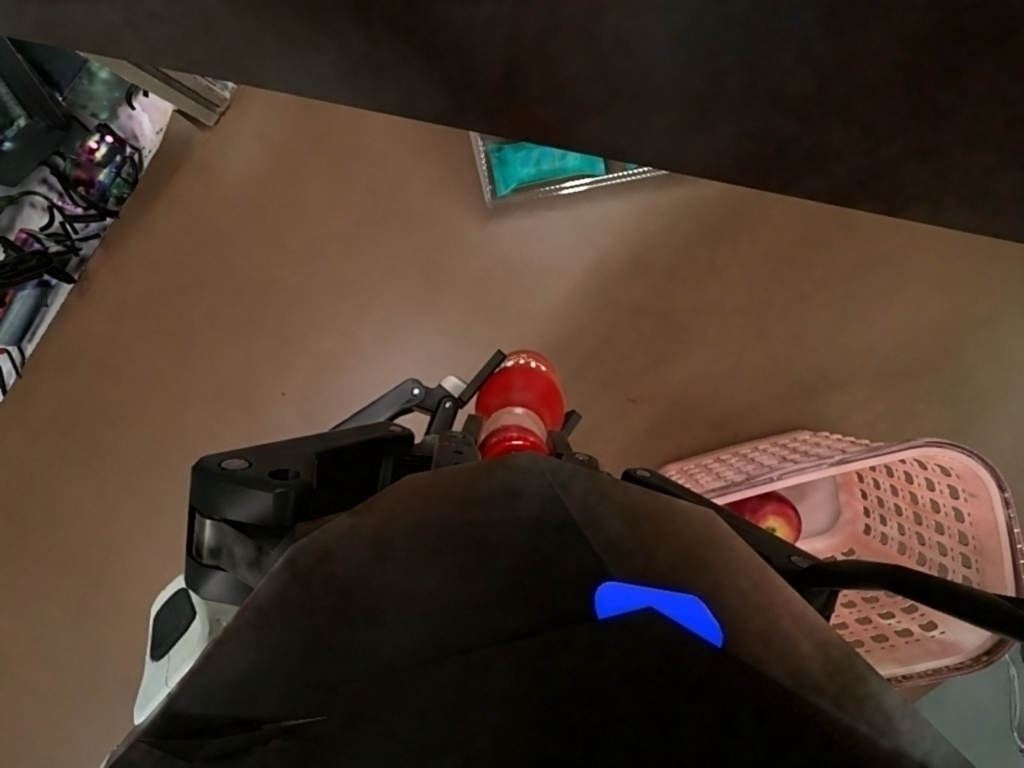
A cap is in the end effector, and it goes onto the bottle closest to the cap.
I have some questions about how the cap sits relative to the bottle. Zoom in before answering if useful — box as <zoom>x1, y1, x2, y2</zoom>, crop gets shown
<zoom>450, 390, 560, 500</zoom>
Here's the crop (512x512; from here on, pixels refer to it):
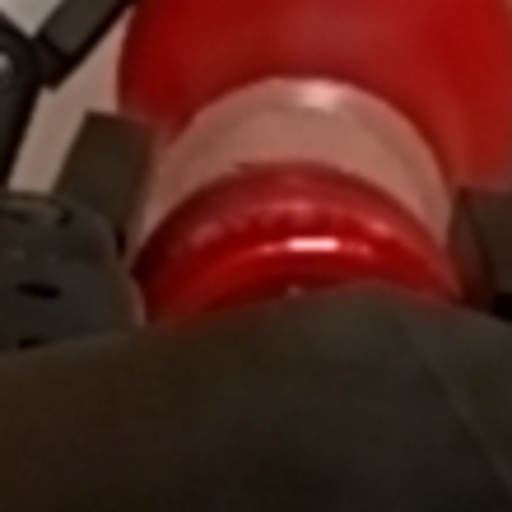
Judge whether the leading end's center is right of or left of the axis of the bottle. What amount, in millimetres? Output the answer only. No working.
right, 1 mm
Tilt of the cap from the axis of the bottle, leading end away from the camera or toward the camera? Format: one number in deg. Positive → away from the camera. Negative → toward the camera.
3
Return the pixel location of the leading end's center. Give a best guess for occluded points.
(290, 324)
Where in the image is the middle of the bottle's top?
(288, 287)
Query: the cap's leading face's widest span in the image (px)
341 px
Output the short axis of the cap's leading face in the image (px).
327 px
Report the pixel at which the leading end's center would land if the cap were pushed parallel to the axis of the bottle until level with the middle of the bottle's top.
(297, 290)
